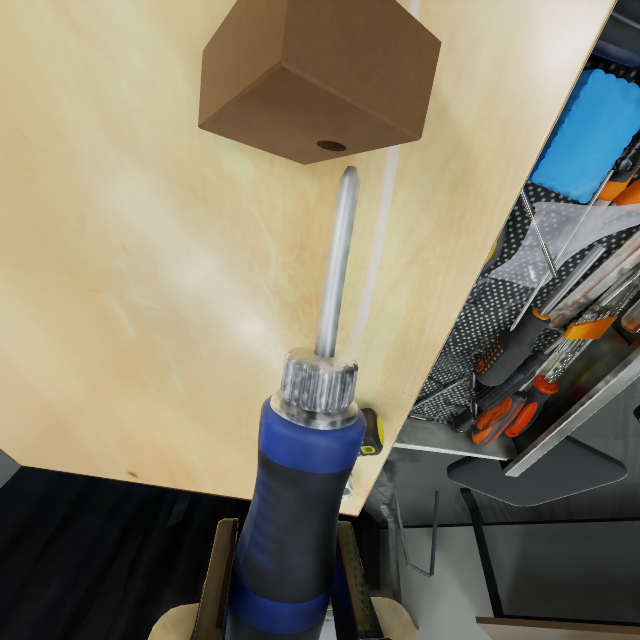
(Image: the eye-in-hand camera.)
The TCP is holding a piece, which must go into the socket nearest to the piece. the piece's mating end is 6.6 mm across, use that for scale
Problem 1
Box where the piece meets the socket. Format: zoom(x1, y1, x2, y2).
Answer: zoom(260, 80, 440, 260)
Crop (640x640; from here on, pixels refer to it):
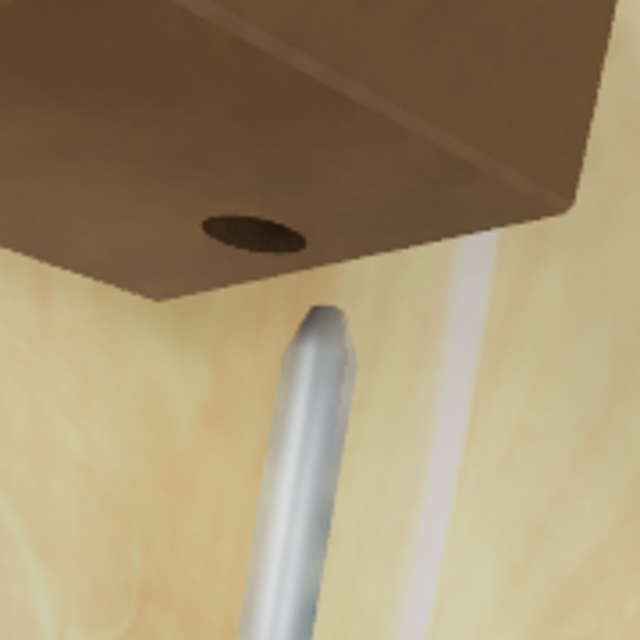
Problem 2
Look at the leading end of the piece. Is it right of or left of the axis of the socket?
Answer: right
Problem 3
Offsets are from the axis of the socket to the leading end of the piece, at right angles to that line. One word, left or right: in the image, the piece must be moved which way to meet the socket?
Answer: left
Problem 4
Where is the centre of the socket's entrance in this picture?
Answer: [254, 235]
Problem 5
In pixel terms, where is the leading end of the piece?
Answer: [328, 311]
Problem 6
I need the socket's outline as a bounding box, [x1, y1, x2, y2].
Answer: [201, 215, 306, 253]
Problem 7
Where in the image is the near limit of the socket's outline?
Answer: [254, 217]
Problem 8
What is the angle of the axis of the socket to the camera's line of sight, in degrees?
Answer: 74°
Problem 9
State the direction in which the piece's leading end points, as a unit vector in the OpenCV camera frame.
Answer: [0.17, -0.98, -0.14]
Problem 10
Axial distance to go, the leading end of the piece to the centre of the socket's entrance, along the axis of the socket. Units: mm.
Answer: 4.8 mm
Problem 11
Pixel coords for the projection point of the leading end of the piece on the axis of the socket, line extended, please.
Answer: [244, 297]
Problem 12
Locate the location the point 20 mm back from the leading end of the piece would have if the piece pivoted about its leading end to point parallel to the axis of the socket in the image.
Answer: [286, 558]
